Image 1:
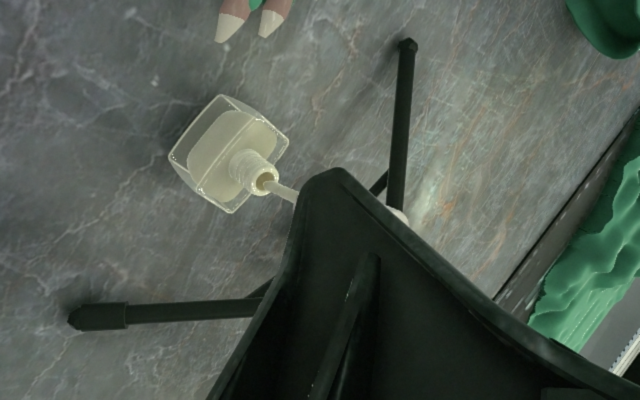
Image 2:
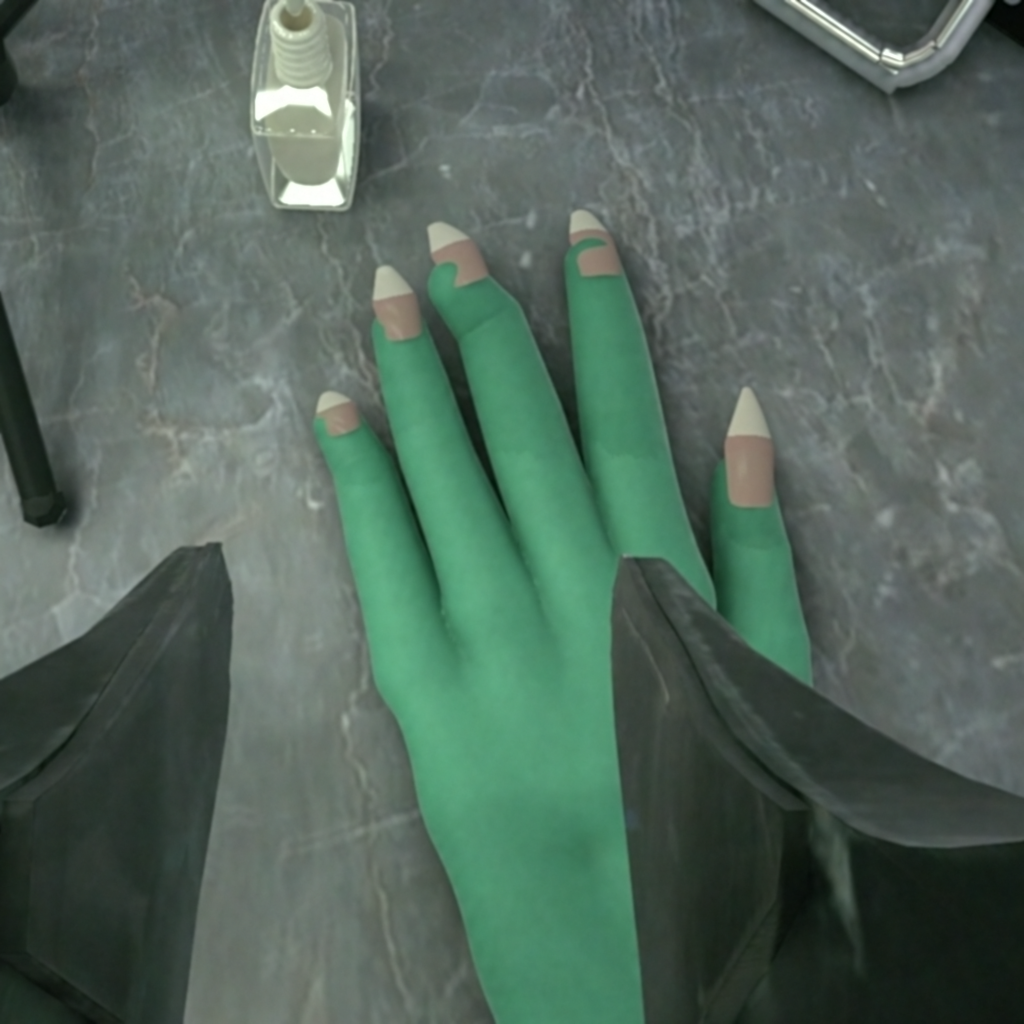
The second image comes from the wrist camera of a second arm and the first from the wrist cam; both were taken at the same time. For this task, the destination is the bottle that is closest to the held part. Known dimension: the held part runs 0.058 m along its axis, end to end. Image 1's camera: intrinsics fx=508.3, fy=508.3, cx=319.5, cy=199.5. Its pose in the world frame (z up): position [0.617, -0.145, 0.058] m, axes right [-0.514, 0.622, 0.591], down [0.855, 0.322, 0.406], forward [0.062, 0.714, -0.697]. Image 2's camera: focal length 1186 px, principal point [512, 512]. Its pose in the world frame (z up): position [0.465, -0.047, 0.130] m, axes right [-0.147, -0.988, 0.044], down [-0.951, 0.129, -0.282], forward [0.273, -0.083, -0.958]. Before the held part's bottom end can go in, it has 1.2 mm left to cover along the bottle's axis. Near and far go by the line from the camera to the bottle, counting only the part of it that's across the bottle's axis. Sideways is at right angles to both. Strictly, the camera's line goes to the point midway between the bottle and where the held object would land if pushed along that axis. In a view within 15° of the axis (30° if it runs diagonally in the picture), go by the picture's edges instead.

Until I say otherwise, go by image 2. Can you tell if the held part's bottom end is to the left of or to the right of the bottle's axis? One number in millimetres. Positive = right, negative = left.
0.3

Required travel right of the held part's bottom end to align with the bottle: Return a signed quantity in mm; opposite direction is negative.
-0.3

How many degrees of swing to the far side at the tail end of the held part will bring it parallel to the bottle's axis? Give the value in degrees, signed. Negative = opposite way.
8

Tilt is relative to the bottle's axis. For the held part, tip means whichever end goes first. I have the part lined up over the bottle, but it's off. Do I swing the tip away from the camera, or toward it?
Toward the camera.

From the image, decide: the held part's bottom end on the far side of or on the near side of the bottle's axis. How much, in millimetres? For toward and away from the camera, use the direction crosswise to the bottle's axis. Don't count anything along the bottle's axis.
0.3 mm to the far side

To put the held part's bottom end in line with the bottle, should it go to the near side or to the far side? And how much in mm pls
0.3 mm to the near side

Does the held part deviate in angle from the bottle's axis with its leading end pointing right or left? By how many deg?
4° left

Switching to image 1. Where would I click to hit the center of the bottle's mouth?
[265, 181]

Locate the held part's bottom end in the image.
[266, 183]

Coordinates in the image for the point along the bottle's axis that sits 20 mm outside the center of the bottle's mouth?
[298, 206]

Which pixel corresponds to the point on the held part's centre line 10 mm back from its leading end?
[282, 191]

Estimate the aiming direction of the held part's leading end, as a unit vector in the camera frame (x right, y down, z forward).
[-0.60, -0.27, 0.75]

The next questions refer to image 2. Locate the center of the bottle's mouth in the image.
[296, 16]

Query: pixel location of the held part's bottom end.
[296, 11]

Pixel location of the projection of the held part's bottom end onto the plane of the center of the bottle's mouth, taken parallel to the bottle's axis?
[297, 15]

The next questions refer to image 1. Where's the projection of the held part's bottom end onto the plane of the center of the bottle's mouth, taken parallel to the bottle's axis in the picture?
[264, 182]

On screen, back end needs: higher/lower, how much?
Lower, 7°

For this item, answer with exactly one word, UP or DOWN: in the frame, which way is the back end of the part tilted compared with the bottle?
UP
